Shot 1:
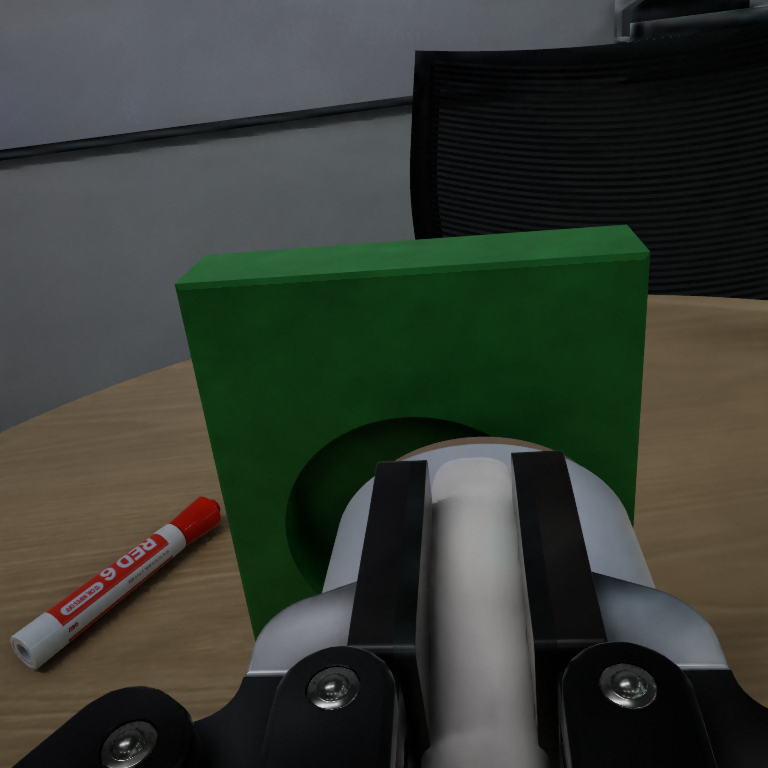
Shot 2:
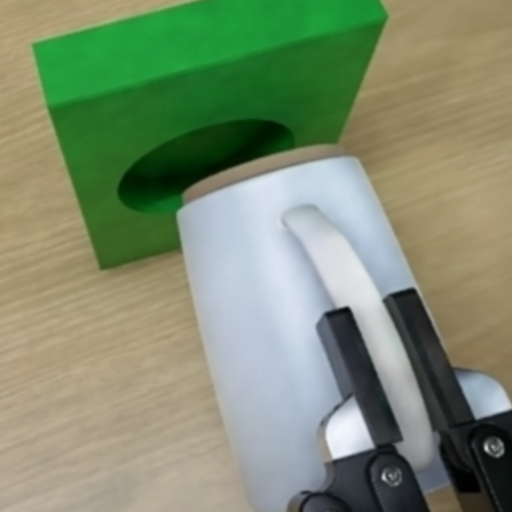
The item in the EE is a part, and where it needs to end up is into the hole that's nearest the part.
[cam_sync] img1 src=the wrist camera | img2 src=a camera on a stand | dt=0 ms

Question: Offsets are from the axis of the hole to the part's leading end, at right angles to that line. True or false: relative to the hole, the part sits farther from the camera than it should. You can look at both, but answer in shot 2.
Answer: False
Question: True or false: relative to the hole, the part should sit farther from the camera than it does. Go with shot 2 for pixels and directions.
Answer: True
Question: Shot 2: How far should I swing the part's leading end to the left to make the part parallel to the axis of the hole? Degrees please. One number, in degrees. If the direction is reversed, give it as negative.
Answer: 3
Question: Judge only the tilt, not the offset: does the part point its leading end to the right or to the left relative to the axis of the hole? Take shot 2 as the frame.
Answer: right
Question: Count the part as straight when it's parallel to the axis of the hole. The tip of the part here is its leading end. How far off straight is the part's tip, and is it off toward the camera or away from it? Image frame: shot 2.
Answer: 14°, toward the camera
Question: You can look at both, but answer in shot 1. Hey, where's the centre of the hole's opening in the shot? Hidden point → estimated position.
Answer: (417, 535)
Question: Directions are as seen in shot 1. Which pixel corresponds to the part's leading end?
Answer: (480, 524)
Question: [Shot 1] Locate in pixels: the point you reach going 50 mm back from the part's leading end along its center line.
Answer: (490, 694)
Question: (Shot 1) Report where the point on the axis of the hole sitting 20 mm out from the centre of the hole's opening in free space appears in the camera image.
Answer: (414, 578)
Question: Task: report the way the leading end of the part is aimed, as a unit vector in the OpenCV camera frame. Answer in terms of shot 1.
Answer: [0.05, -0.65, 0.76]
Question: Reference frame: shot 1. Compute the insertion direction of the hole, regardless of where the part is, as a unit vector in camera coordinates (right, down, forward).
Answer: [0.08, -0.44, 0.90]
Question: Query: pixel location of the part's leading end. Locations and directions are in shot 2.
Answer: (260, 172)
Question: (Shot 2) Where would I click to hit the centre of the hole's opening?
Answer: (206, 170)
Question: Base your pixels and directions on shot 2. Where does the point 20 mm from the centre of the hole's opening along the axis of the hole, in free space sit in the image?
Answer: (220, 210)
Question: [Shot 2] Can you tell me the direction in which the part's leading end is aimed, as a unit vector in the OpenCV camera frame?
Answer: [-0.26, -0.93, 0.26]
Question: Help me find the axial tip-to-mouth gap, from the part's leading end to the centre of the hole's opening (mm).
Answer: 13 mm
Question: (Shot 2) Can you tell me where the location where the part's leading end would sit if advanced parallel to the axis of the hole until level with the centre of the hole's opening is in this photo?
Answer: (249, 146)
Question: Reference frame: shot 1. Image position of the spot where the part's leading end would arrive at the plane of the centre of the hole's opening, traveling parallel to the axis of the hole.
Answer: (479, 497)
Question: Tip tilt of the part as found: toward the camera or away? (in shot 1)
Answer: As found, the tip is tilted 14° toward the camera.
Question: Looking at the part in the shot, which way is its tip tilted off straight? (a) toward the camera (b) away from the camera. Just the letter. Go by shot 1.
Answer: a
